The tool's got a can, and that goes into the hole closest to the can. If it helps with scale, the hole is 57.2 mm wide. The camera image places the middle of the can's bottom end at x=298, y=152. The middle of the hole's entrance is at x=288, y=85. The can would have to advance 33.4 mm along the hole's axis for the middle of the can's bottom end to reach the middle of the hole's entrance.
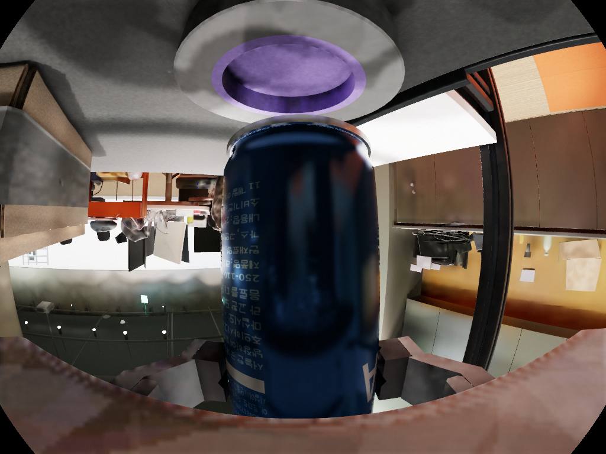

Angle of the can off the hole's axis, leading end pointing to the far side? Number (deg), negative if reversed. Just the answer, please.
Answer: 8.1
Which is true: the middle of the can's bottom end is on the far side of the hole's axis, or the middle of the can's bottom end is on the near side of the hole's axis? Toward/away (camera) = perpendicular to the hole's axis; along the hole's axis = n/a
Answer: Near side
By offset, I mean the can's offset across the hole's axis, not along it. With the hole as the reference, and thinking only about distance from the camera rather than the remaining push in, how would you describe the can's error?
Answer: Closer to the camera than the target
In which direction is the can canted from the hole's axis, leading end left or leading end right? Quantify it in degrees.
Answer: 1.3° left
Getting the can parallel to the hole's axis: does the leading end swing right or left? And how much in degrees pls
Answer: 1.3° right
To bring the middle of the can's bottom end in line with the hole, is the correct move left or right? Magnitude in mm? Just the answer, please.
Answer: 4.9 mm left
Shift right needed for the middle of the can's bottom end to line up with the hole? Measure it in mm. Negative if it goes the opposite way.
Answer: -4.9
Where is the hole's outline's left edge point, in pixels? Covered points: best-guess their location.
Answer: x=223, y=88
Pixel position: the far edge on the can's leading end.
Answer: x=297, y=175
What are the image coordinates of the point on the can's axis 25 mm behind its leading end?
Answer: x=299, y=219
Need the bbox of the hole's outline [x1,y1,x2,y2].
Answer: [221, 43, 355, 113]
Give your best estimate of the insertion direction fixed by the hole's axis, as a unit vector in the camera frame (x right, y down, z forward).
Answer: [0.02, -1.00, -0.02]
